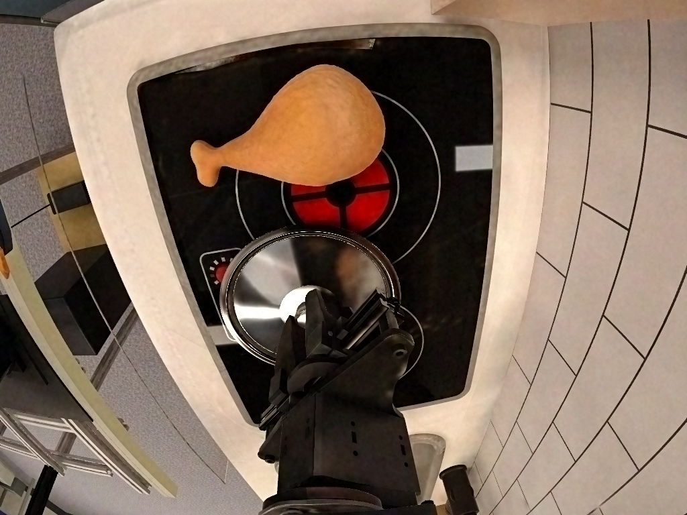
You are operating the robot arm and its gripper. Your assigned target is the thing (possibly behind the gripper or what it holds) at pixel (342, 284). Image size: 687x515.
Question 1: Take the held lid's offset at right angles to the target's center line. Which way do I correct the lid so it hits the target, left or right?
right

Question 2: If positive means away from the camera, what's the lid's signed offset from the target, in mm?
+1 mm

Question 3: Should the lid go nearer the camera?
Yes
